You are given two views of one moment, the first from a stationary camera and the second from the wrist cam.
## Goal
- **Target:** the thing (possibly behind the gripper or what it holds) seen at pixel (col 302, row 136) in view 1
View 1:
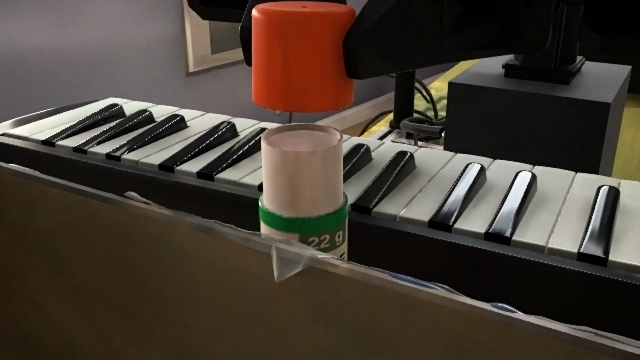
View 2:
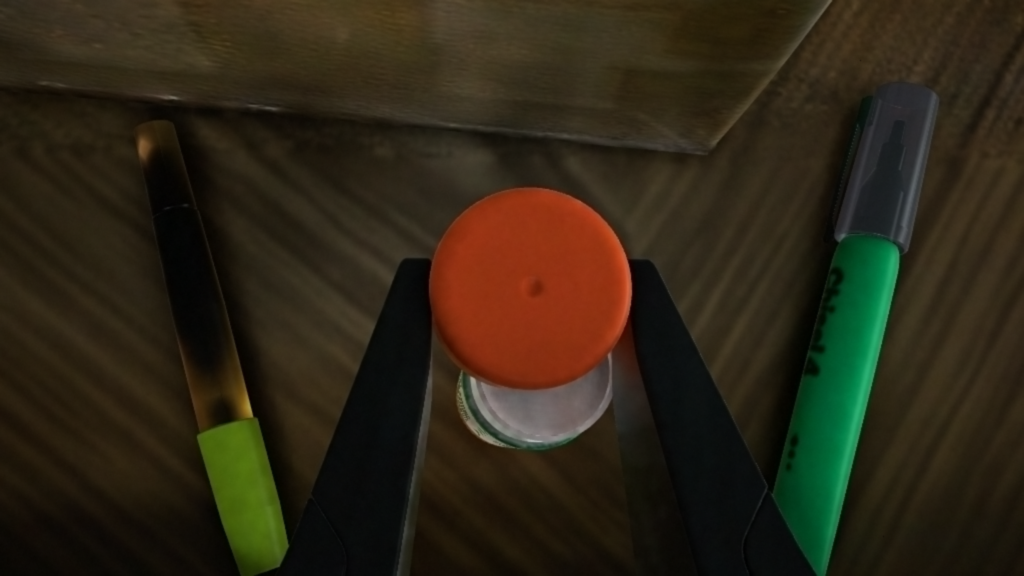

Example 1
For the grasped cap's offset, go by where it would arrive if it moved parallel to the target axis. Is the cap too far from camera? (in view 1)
No
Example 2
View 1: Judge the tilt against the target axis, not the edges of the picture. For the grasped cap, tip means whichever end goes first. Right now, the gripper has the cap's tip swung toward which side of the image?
Left
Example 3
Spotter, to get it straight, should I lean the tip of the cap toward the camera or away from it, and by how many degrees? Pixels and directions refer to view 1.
Away from the camera, 3°
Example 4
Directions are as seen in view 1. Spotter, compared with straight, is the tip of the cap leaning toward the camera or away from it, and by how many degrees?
Toward the camera, 3°
